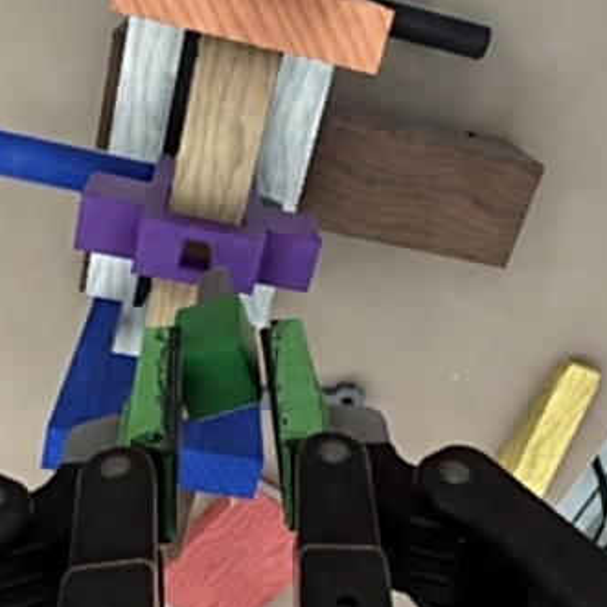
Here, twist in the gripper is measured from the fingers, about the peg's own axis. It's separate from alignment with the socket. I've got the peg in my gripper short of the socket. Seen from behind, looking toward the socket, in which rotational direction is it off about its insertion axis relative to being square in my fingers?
Counter-clockwise

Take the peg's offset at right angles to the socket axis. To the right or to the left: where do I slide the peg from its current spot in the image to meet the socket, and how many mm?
To the left, 5.7 mm

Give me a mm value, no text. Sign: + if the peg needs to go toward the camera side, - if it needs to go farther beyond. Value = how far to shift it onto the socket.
-2.0

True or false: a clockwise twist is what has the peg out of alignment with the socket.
False
